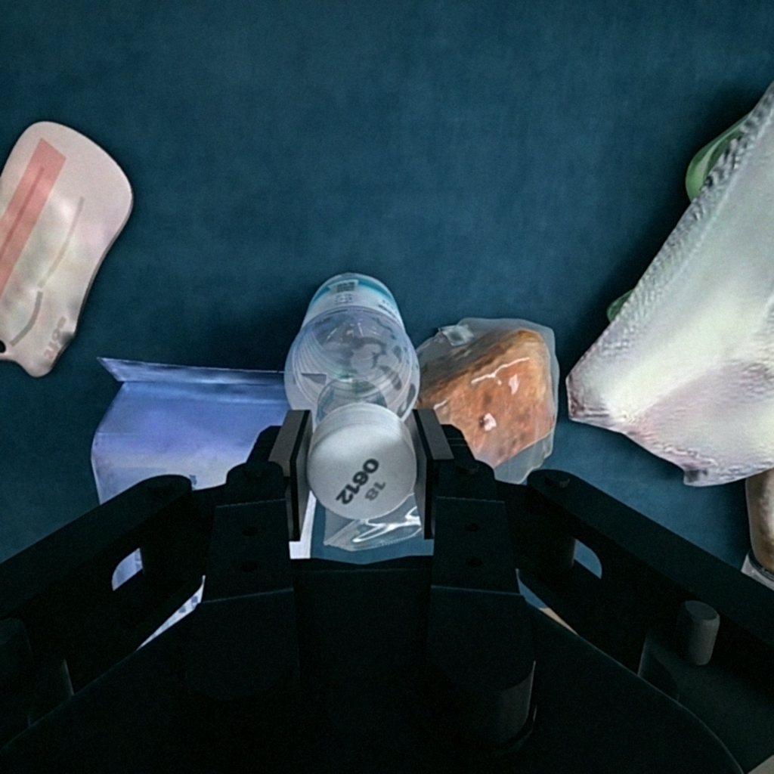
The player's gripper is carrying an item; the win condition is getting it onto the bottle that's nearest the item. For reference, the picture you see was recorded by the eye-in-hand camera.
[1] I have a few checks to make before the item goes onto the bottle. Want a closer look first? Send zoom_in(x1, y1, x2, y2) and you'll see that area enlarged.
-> zoom_in(250, 330, 460, 540)
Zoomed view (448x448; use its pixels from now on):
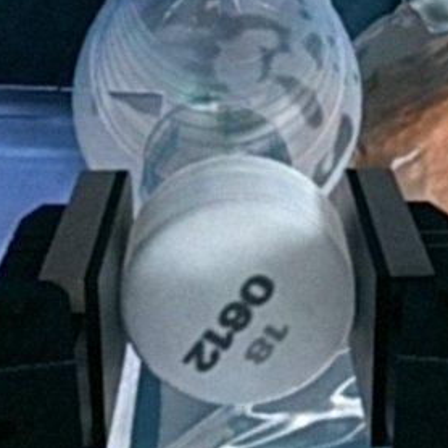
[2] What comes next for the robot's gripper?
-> Move the item 3 mm left and 4 mm away from the camera. Then push it straight on.
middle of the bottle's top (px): (216, 204)
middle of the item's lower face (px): (237, 251)
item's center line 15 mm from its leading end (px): (238, 305)
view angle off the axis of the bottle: 26.0°
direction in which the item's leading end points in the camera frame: [-0.05, -0.36, 0.93]
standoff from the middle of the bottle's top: 23 mm
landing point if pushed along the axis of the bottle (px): (235, 181)
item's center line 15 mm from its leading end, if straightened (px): (238, 307)
